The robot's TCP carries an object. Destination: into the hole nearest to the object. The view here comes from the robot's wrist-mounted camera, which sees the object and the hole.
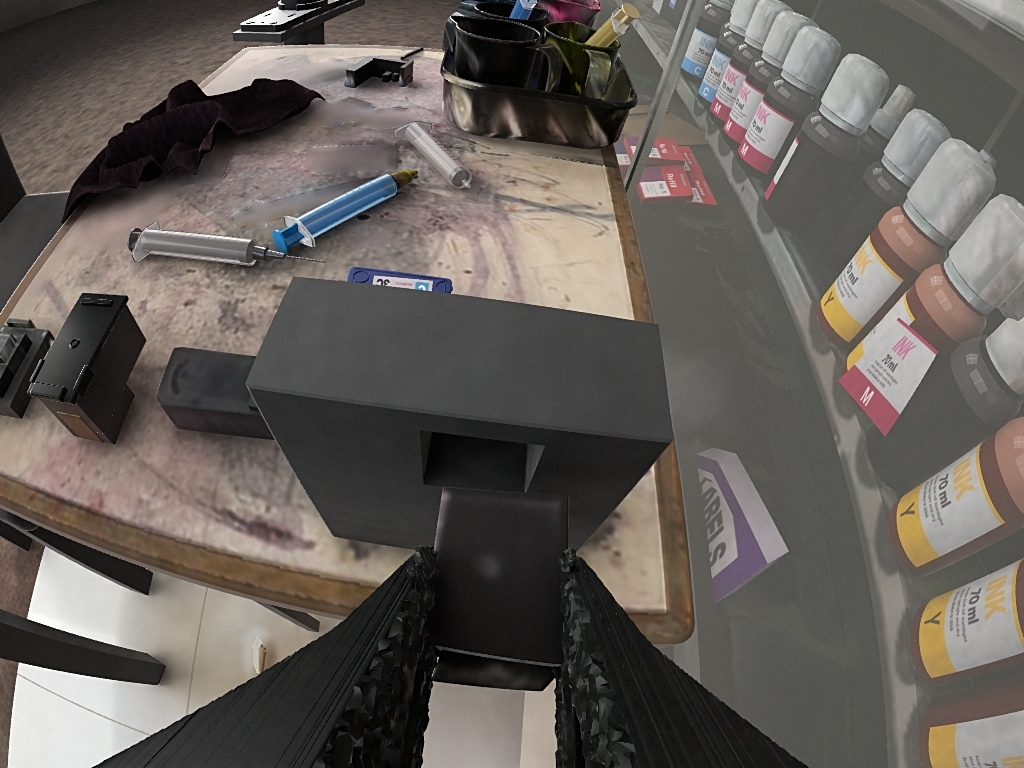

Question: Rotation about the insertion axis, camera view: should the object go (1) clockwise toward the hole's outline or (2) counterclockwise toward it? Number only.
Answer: 1
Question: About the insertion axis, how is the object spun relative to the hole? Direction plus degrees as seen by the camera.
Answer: CCW 8°
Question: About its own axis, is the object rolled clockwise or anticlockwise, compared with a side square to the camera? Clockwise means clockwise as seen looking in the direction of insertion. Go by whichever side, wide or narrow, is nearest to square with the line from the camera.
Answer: anticlockwise
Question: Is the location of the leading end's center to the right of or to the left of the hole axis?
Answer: right
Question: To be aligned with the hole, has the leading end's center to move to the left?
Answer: yes
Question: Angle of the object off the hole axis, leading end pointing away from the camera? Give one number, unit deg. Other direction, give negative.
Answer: -1
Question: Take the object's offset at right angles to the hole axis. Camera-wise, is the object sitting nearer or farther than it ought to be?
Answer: nearer
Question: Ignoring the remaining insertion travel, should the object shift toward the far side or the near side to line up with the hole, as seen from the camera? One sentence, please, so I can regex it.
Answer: It should shift toward the far side.
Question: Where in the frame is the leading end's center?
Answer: x=506, y=513
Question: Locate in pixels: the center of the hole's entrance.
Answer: x=477, y=467
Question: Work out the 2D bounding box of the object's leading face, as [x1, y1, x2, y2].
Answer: [442, 484, 568, 535]
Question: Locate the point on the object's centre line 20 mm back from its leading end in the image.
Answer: x=498, y=603
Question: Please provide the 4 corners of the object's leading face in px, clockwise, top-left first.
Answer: x=442, y=484, x=568, y=494, x=557, y=535, x=457, y=528
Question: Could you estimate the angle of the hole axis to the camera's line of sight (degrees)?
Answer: 65
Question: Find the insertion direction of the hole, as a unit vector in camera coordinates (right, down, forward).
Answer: [0.07, -0.82, 0.57]
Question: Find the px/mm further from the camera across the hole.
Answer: 1.9
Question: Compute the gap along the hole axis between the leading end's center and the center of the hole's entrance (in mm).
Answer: 11
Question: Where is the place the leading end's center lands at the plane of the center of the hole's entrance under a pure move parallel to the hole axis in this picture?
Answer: x=510, y=469
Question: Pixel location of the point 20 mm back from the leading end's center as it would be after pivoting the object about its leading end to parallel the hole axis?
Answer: x=499, y=603
